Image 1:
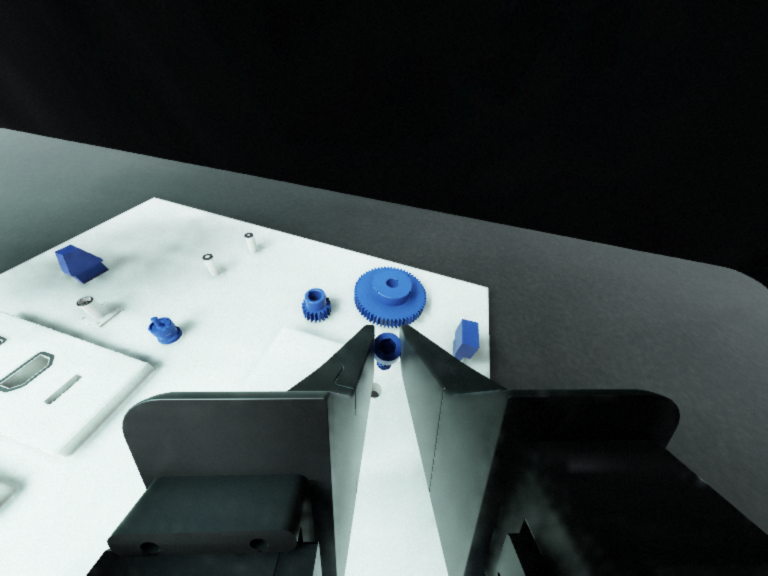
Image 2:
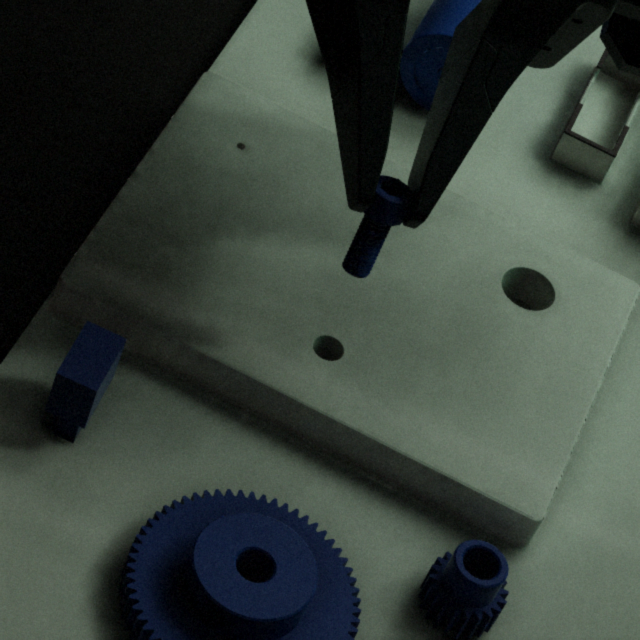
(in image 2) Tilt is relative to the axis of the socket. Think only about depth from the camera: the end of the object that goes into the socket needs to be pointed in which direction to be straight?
Away from the camera

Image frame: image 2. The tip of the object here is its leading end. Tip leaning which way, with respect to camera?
Toward the camera.

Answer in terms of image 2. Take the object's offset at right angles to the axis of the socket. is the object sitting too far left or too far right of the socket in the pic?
too far left

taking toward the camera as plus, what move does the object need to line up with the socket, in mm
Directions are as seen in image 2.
-2.0 mm

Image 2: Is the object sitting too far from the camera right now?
No

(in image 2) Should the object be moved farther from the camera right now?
Yes
